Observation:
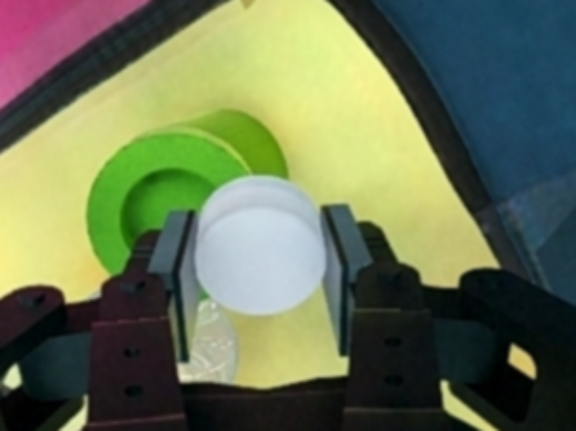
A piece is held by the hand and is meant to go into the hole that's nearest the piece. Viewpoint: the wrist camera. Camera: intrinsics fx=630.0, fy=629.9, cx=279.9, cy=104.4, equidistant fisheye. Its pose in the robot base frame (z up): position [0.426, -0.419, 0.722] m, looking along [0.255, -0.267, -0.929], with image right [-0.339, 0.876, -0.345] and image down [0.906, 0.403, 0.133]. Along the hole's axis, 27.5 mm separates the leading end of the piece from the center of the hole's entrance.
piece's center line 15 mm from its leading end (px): (260, 261)
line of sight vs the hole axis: 16 degrees
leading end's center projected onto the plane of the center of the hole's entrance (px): (252, 204)
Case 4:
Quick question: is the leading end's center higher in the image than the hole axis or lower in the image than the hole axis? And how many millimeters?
higher, 5.2 mm
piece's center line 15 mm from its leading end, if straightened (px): (264, 246)
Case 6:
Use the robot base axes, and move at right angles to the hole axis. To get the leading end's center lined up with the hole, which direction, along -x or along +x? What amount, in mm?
+x, 12.3 mm
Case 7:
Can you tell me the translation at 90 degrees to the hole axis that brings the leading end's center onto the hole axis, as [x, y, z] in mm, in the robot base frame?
[12.3, -17.9, 10.9]
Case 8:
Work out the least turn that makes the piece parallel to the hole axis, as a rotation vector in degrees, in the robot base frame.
[2, -14, 7]
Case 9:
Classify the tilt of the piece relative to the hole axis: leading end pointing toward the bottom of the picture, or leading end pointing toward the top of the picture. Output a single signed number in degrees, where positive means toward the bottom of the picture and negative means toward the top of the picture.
-15
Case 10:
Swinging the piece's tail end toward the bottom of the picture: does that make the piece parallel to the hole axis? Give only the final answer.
no
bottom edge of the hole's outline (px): (176, 274)
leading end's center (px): (259, 229)
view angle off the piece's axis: 31 degrees
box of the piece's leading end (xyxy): [198, 175, 320, 278]
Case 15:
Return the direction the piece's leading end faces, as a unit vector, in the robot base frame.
[-0.06, -0.43, -0.90]
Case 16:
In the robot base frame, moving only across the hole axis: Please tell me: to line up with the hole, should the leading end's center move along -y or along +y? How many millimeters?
-y, 17.9 mm
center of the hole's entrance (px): (174, 222)
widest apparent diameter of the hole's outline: 110 px
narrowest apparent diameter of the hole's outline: 105 px
